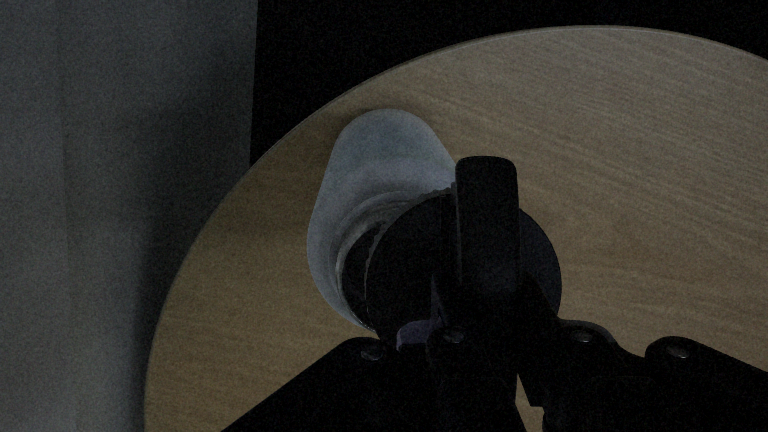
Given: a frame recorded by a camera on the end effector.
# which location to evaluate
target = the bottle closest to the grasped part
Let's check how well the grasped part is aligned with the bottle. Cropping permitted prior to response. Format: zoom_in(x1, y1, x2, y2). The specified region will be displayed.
zoom_in(220, 82, 570, 432)
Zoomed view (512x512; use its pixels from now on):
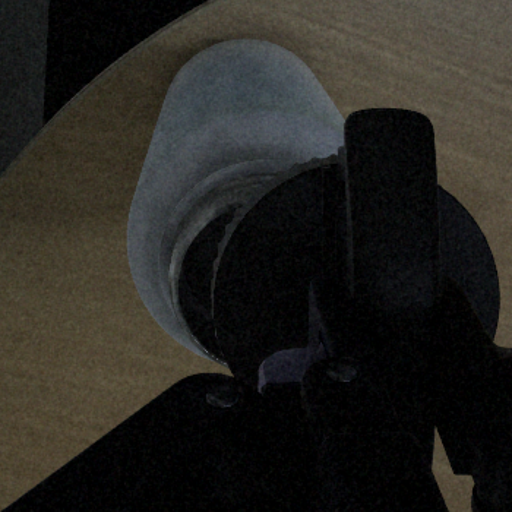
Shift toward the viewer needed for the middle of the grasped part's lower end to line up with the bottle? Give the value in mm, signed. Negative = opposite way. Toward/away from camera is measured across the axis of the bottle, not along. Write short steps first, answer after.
Leading end at x=344, y=285, bottle at x=269, y=289
Gap along the axis ≈ 23.8 mm
Pushed straight on, it lands at x=332, y=252
Its miss has a component of 21.0 px toward the viewer
Scale that way ≈ 3.21 px/mm
Offset = 21.0 / 3.21 = 6.5 mm
Final answer: -6.5
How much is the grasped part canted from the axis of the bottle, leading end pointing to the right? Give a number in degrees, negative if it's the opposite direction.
-3
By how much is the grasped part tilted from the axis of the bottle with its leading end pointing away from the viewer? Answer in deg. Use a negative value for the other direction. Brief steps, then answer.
Leading end at x=344, y=285
50 mm back along its center line: x=381, y=340
If it were straight, that would be at x=379, y=382
The difference has a component of 39.0 px toward the viewer
At about 4.4 px/mm, that's 39.0 / 4.4 = 8.9 mm
Its rear end leans asin(8.9 / 50) = 10° that way, so its leading end points away from the viewer
Final answer: 10
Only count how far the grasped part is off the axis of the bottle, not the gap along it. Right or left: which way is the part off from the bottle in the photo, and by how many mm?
Right, 20.2 mm
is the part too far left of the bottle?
no
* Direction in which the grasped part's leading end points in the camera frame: [-0.03, -0.11, 0.99]
